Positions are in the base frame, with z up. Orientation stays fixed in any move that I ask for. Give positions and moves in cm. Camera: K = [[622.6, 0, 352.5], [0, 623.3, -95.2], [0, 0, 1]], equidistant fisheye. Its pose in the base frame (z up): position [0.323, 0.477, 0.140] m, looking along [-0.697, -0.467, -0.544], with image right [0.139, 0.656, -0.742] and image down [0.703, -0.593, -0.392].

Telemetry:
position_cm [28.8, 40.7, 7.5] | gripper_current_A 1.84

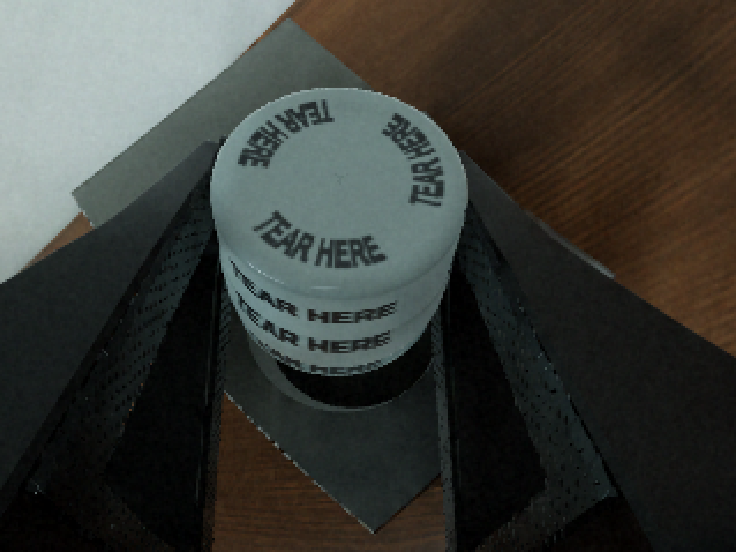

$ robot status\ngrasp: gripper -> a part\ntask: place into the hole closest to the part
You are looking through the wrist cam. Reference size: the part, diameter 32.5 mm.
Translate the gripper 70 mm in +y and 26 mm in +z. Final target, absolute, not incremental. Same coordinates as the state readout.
[28.8, 47.7, 10.1]
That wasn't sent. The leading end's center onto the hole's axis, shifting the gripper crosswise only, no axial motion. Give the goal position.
[29.2, 40.7, 7.5]
